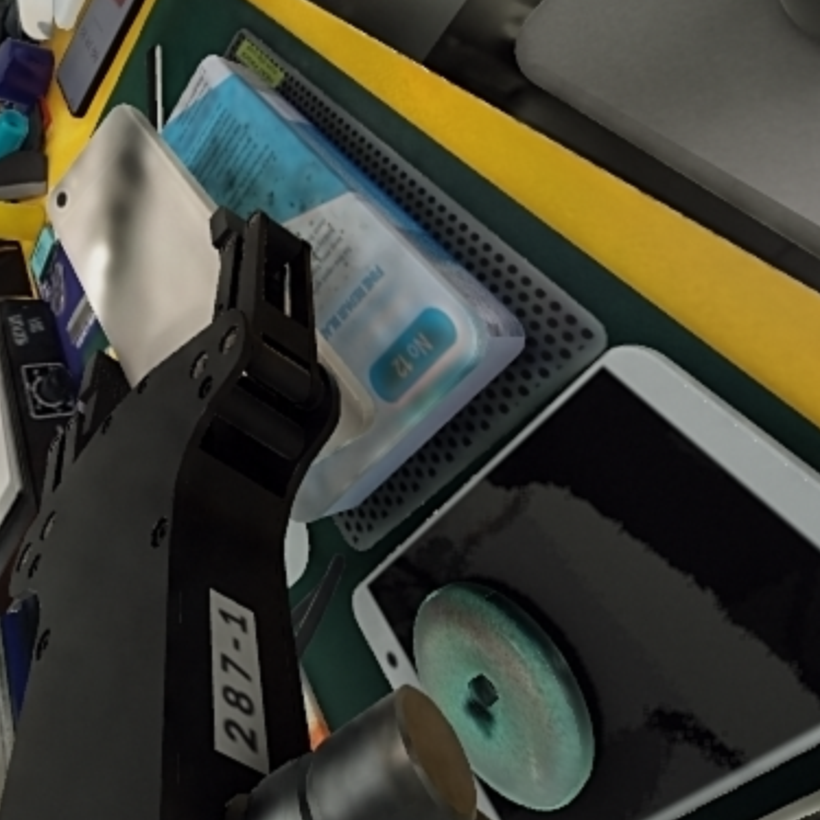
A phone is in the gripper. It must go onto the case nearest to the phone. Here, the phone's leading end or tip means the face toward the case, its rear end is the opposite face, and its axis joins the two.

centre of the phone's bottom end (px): (174, 280)
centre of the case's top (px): (240, 240)
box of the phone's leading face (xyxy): [60, 109, 365, 513]
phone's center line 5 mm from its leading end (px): (165, 279)
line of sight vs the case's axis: 47 degrees
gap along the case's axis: 42.2 mm
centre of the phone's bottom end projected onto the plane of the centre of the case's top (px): (254, 285)

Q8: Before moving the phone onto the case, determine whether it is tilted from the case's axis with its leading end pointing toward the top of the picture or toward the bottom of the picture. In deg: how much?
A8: 1 degree down

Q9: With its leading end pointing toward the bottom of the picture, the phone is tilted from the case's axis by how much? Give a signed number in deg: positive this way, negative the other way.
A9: 1

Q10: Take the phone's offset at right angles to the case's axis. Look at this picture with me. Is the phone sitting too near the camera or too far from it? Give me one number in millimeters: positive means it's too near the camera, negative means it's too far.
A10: +10.0 mm

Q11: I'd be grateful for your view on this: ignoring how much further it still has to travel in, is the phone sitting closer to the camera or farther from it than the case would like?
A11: closer

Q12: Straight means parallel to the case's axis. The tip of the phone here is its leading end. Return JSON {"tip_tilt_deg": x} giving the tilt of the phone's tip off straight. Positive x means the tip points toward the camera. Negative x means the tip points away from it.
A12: {"tip_tilt_deg": -14}

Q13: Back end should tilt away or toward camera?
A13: away
